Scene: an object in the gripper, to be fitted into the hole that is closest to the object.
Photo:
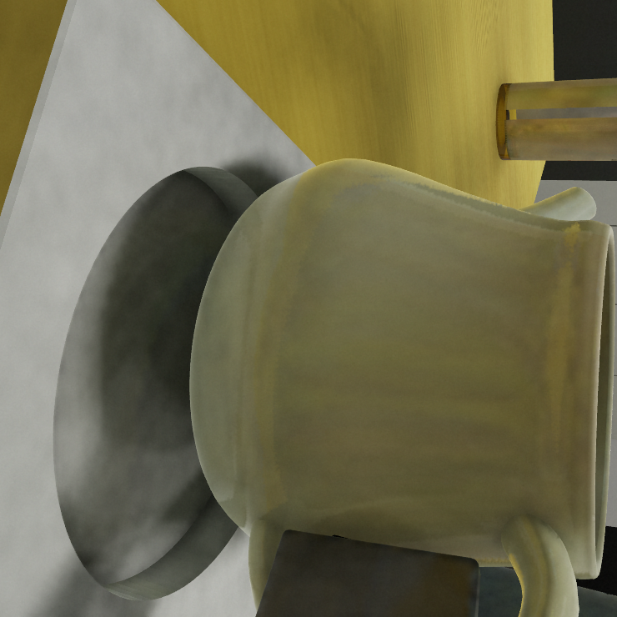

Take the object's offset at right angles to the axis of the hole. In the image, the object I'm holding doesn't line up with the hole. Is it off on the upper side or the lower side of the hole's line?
upper
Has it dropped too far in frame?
No
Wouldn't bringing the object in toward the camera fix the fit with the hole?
Yes
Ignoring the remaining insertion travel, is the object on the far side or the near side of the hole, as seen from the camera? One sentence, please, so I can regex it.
It is on the far side.
